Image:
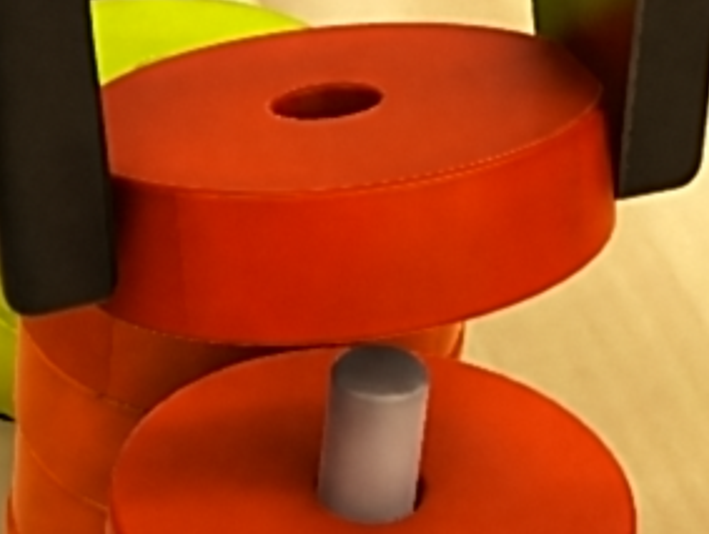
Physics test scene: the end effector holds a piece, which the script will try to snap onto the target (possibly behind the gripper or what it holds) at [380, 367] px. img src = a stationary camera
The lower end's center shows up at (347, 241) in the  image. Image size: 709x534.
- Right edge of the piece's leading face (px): (617, 220)
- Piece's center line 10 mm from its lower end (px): (336, 101)
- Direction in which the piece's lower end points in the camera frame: [0.05, 0.98, 0.21]
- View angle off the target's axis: 57°
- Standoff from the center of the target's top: 8.2 mm
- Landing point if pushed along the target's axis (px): (336, 343)
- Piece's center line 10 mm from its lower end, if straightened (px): (361, 112)

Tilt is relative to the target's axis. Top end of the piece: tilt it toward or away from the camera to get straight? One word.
toward

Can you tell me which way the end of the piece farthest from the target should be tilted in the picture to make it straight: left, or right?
Right

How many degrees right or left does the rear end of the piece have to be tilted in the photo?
10° right.

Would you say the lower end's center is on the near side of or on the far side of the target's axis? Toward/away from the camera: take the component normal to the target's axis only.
Far side

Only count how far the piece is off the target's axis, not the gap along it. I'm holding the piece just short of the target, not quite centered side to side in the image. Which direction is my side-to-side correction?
Rightward.
